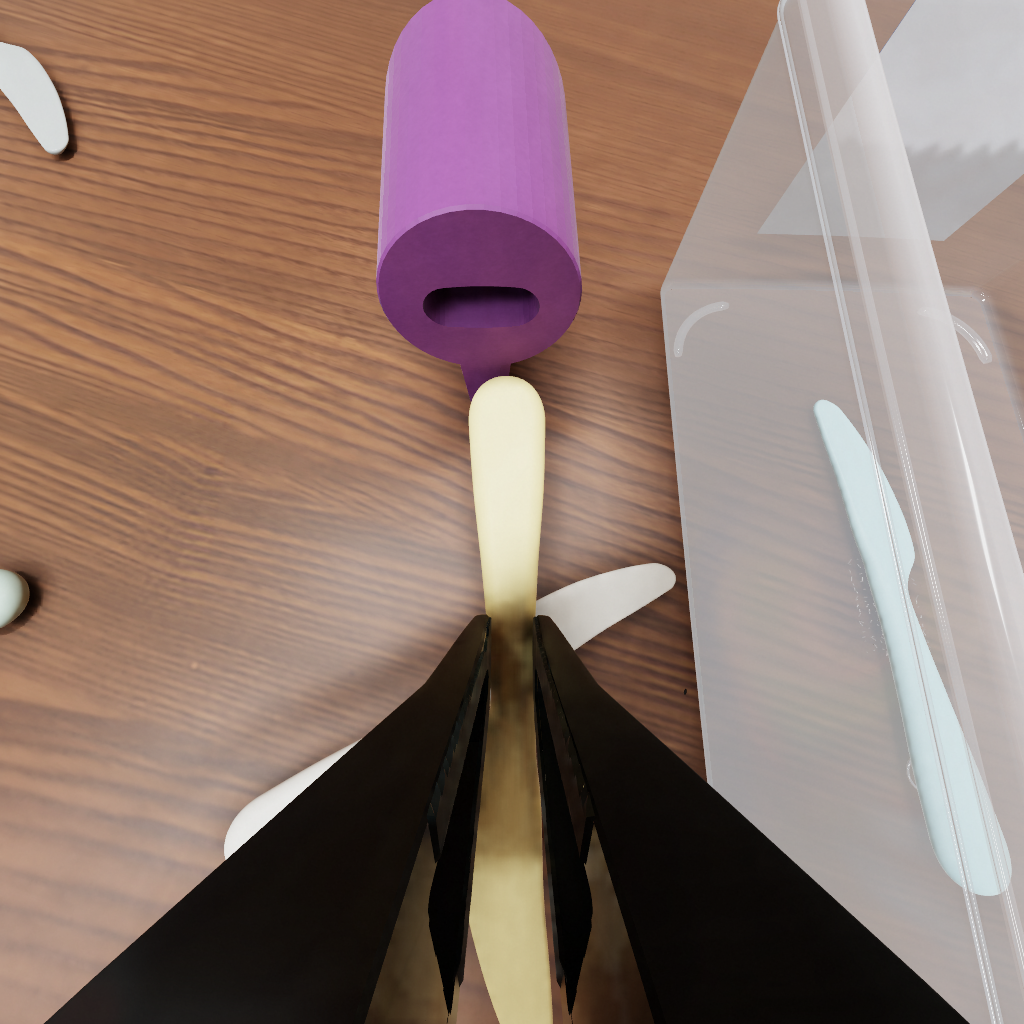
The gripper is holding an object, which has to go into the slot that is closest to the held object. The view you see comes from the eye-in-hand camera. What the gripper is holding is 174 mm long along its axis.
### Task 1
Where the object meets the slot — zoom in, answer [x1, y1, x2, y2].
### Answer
[270, 250, 730, 710]
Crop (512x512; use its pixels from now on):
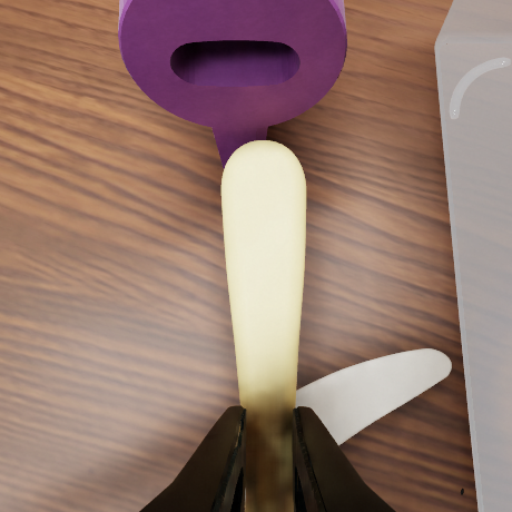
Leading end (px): (262, 141)
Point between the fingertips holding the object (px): (268, 428)
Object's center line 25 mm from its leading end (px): (265, 233)
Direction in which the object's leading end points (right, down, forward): [-0.03, -0.99, 0.12]
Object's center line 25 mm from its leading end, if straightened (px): (265, 230)
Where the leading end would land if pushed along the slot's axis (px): (262, 134)

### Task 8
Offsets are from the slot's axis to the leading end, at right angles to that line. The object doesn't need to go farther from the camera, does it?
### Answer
No, it doesn't.

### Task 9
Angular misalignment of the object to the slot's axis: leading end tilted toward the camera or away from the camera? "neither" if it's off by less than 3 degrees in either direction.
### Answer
Toward

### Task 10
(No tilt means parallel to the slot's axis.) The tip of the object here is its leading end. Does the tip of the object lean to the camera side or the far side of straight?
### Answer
It leans to the camera side, by 5.2°.

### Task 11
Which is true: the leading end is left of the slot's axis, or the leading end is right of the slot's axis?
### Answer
Right

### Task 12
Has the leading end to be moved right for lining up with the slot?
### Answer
No

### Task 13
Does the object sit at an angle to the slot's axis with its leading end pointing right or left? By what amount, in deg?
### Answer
0.4 degrees right
